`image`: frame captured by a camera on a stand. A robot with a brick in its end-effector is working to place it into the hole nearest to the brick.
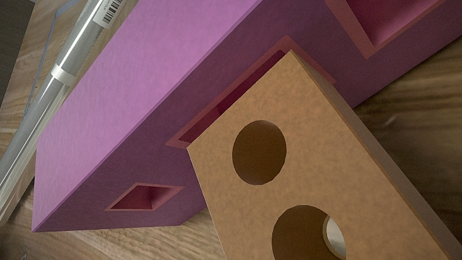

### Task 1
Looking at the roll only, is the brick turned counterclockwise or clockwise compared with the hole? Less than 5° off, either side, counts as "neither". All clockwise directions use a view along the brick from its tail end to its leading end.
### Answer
neither
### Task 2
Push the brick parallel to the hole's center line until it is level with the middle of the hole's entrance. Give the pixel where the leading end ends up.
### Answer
(256, 105)
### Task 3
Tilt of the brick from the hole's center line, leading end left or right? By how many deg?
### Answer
left, 4°
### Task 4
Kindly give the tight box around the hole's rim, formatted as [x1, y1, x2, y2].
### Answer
[177, 48, 324, 153]
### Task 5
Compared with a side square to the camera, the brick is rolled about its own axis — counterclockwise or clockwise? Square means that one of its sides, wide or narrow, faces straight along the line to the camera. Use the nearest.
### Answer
counterclockwise
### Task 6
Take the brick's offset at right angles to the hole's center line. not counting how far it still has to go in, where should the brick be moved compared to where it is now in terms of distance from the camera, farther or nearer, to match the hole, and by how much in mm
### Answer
farther, 3.1 mm
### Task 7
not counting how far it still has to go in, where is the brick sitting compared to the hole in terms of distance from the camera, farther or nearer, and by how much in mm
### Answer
nearer, 3.1 mm
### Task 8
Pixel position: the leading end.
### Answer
(260, 114)
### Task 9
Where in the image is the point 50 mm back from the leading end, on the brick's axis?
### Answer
(333, 242)
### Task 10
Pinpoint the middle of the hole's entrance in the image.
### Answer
(252, 112)
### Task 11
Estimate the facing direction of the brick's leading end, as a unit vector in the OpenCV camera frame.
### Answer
[-0.39, -0.76, 0.52]
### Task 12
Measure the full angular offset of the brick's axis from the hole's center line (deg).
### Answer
4°
